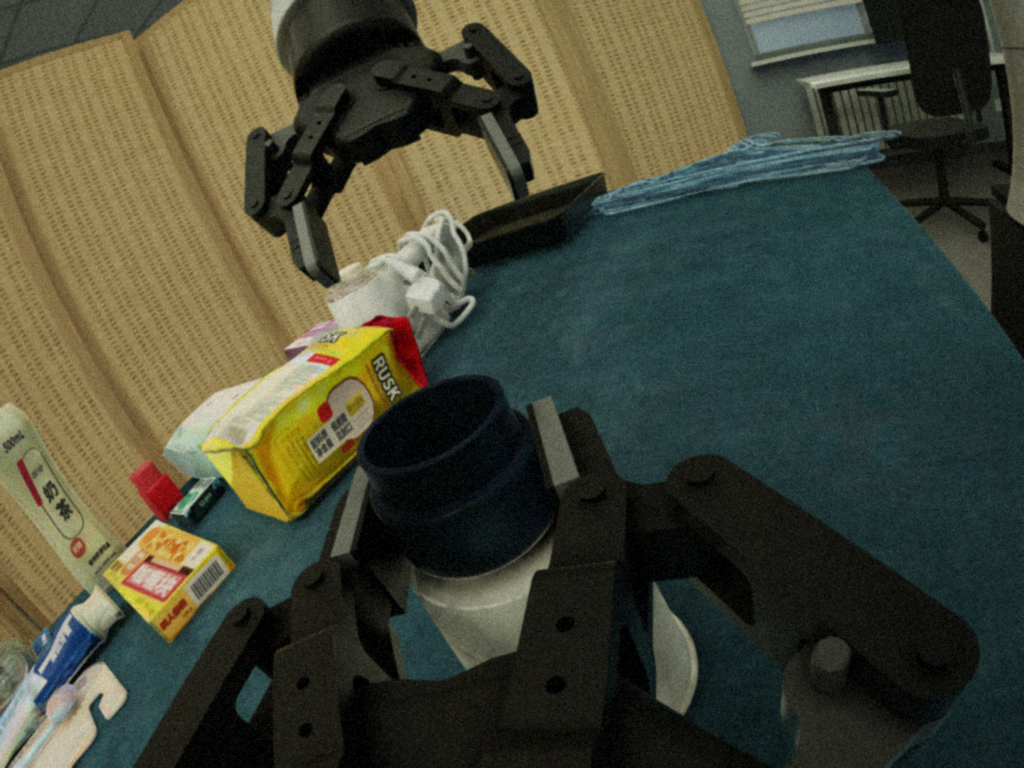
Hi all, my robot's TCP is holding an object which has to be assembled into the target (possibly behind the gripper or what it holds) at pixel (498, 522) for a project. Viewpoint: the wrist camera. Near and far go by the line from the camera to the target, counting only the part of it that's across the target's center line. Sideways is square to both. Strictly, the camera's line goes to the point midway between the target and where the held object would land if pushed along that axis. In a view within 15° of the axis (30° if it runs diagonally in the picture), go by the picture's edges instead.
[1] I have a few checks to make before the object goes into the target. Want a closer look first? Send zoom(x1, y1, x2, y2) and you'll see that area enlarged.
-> zoom(330, 360, 710, 740)
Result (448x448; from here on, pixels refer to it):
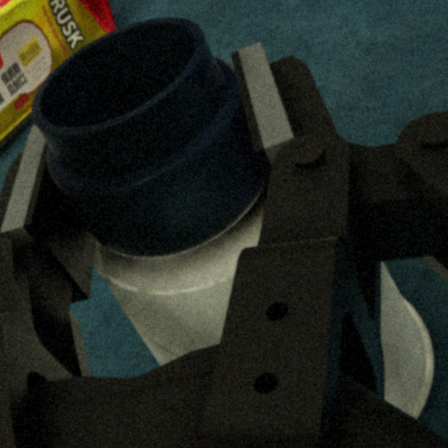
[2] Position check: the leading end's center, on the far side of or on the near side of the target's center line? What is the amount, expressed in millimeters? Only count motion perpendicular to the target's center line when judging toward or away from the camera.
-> 3 mm to the far side
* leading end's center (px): [178, 186]
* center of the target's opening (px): [199, 191]
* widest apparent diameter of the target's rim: 245 px
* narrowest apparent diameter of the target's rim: 152 px
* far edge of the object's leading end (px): [153, 140]
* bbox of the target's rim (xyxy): [92, 112, 316, 291]
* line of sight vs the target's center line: 52 deg
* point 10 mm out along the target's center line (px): [179, 157]
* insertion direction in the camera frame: [0.38, 0.82, 0.43]
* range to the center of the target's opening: 13.2 cm
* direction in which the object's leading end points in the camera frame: [0.36, 0.82, 0.44]
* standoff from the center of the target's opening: 2 mm
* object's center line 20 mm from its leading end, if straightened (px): [136, 115]
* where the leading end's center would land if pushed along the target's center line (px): [182, 192]
